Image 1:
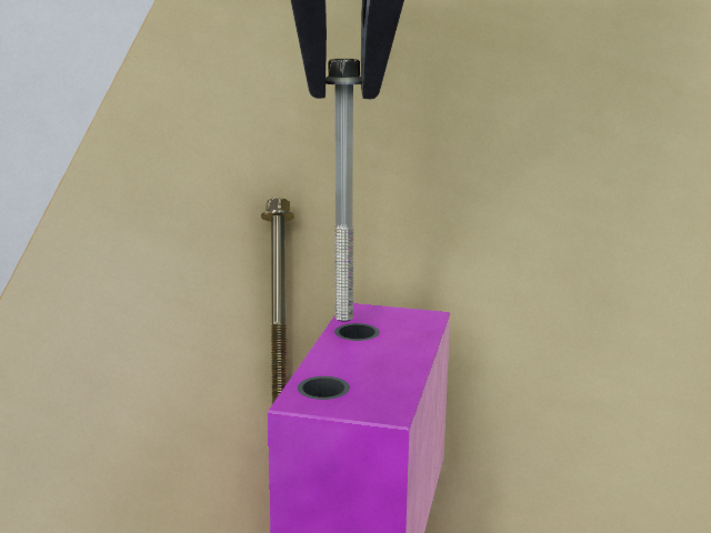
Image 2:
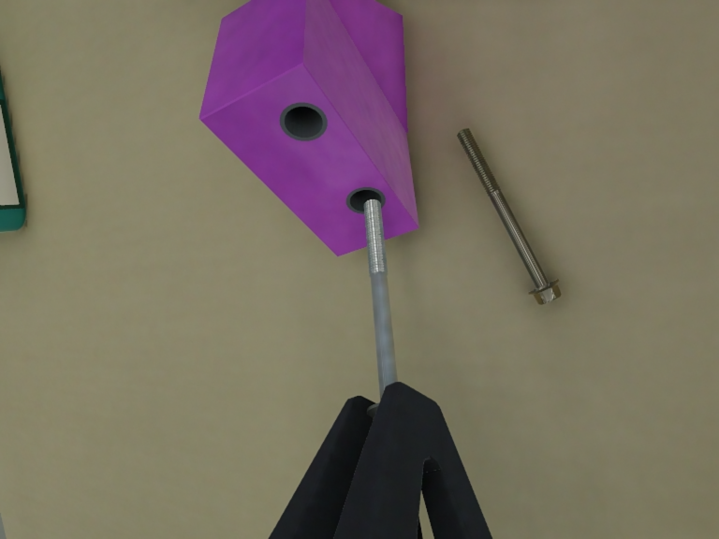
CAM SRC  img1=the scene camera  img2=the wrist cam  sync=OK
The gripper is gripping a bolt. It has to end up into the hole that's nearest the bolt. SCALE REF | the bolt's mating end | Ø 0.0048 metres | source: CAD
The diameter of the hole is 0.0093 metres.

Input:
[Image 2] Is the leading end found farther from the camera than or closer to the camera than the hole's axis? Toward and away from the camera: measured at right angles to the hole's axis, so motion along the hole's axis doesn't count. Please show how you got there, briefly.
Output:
Image 2: leading end at [372, 203], hole at [365, 201]
Image 1: leading end at [344, 319], hole at [357, 331]
Let g be the gap along the axis, d the offset away from image 2's camera, and s the offset to the right in image 2
s ≈ 1.8 mm
In image 2 it looks 0.8 mm out along the axis: 0.74 g + 0.67 d - 0.01 s = 0.8
In image 1 it looks -3.3 mm across the axis (right is positive): 0.61 d - 0.79 s = -3.3
Solving: g = 3.9 mm, d = -3.1 mm
Answer: closer
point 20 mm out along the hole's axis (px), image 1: [357, 257]
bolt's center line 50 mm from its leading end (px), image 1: [344, 119]
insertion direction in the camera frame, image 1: [-0.01, 0.95, 0.32]
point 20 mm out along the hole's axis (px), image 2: [368, 256]
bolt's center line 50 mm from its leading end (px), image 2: [387, 371]
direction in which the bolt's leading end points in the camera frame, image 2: [-0.05, -0.83, 0.55]
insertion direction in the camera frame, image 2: [-0.04, -0.82, 0.56]
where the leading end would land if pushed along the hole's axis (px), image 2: [371, 193]
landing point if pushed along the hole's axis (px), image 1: [344, 333]
